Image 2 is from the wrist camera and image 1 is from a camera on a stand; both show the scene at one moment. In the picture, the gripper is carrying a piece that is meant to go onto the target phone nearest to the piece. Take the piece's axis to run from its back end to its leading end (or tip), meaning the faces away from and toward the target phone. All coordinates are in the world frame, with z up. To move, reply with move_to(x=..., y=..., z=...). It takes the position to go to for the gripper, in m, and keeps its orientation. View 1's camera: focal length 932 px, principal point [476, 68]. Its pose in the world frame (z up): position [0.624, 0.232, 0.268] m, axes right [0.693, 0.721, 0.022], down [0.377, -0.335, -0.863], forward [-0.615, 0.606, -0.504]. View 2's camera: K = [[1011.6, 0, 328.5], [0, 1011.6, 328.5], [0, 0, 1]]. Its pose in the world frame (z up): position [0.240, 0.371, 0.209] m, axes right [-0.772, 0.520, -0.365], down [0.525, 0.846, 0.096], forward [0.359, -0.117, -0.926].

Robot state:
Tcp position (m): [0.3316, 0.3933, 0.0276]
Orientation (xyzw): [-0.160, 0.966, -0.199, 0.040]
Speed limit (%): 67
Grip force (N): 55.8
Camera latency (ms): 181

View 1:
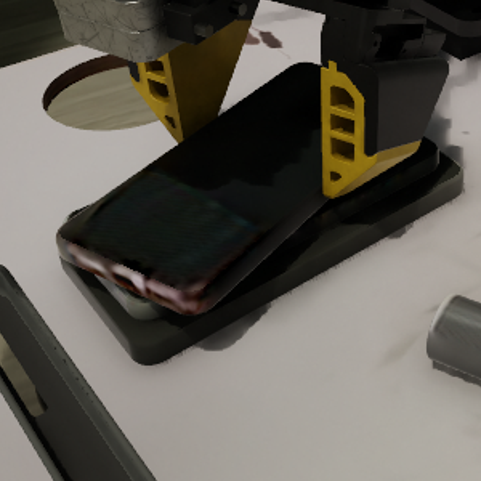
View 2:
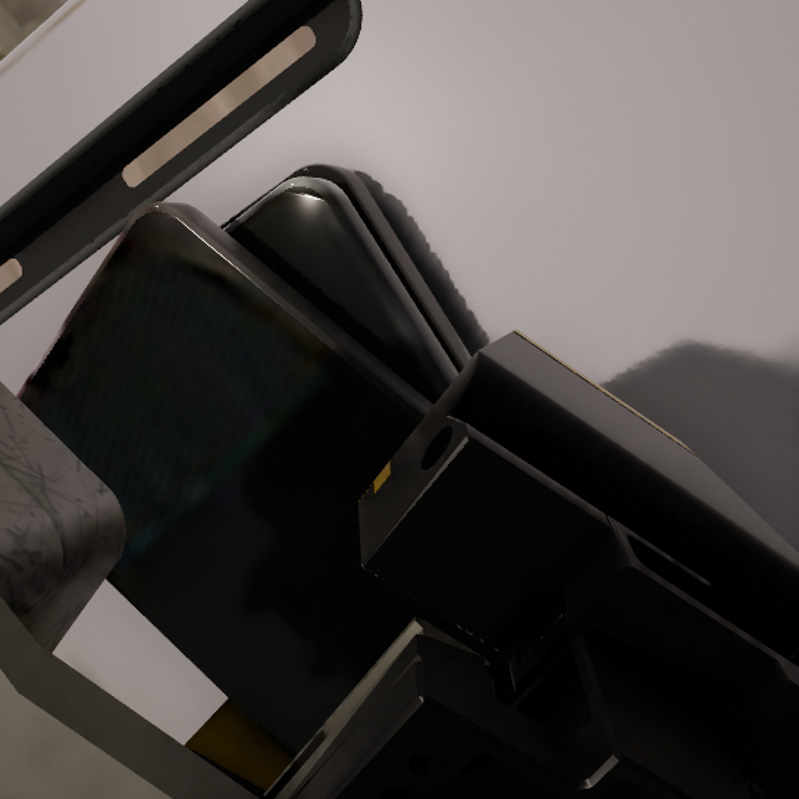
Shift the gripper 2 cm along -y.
move_to(x=0.3316, y=0.3733, z=0.0276)
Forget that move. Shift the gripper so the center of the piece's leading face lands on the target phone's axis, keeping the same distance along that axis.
move_to(x=0.3316, y=0.3940, z=0.0276)
